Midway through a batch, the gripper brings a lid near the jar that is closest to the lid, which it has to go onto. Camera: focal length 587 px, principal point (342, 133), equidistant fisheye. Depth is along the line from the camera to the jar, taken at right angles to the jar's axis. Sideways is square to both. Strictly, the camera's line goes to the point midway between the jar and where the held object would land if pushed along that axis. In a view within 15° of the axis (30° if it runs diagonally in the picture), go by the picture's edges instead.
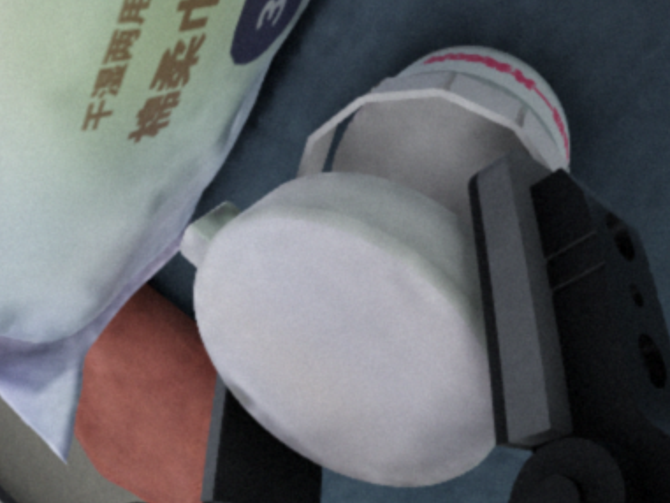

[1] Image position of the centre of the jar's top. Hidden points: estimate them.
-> (423, 230)
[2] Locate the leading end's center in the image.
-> (371, 319)
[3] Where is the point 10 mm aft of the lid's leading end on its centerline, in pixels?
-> (342, 357)
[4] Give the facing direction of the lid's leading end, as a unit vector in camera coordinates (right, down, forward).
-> [0.48, -0.34, 0.81]
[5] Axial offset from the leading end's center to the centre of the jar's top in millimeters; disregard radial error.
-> 15.1 mm
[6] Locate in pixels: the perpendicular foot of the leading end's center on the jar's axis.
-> (396, 277)
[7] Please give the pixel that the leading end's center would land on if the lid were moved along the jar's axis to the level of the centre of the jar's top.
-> (399, 271)
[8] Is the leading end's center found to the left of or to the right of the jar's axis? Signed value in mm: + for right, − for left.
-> 0.0
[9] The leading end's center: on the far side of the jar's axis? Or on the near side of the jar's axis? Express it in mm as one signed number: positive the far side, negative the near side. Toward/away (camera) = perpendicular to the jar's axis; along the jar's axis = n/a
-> 10.3
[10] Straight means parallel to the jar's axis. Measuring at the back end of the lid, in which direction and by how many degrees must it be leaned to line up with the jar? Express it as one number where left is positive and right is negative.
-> -5°
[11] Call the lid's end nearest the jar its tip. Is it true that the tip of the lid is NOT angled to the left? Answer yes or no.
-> yes
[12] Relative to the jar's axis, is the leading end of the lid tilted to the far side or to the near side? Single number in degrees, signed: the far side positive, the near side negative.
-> -3
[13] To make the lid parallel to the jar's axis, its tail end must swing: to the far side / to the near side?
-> Near side
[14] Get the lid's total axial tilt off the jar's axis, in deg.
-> 6 deg
